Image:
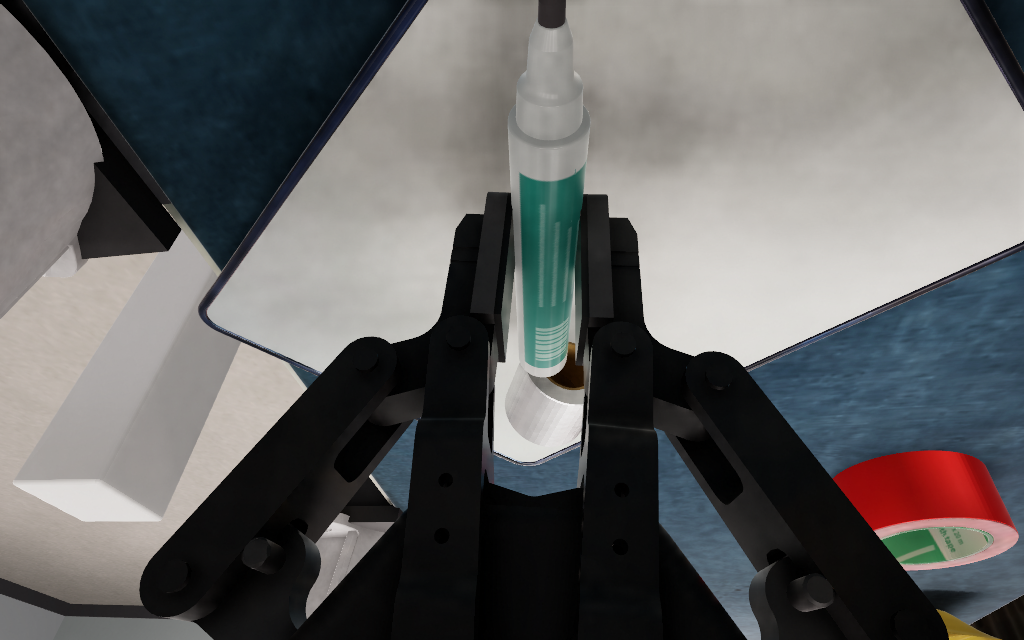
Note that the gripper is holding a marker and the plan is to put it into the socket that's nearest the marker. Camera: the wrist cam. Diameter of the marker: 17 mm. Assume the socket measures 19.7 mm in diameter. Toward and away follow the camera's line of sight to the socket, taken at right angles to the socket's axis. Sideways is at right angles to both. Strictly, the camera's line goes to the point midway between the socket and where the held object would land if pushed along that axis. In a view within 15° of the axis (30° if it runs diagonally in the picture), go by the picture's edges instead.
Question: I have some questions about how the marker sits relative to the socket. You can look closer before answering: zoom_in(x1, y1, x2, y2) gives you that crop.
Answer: zoom_in(440, 200, 670, 430)
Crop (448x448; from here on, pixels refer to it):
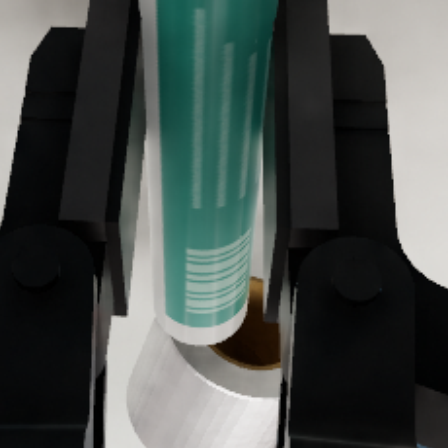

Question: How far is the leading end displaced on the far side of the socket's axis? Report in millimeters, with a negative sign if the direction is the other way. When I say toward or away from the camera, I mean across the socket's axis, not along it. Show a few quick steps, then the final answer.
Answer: Leading end at (200, 304), socket at (250, 321)
Gap along the axis ≈ 7.1 mm
Pushed straight in, it lands at (190, 325)
Its miss has a component of 30.7 px towards the camera
Scale that way ≈ 4.2 px/mm
Offset = 30.7 / 4.2 = 7.3 mm
So: -7.3

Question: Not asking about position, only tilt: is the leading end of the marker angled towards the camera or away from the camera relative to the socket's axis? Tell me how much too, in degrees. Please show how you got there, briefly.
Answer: Leading end at (200, 304)
50 mm back along its center line: (204, 144)
If it were straight, that would be at (287, 114)
The difference has a component of 53.1 px towards the camera
At about 4.7 px/mm, that's 53.1 / 4.7 = 11.3 mm
Its rear end leans asin(11.3 / 50) = 13° that way, so its leading end points away from the camera
So: 13 degrees away

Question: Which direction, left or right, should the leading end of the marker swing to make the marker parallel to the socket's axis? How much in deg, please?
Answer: 10 degrees left

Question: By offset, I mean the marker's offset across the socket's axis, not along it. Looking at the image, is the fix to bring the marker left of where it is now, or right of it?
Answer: The fix is to bring it right.

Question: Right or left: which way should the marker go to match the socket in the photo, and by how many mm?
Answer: Right, 9.7 mm

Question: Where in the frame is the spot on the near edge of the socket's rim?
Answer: (232, 359)

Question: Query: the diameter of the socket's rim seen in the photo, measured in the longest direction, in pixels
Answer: 105

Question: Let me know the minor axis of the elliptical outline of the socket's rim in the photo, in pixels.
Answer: 81

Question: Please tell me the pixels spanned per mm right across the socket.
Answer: 5.3

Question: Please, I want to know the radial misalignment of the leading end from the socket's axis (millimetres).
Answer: 12.1
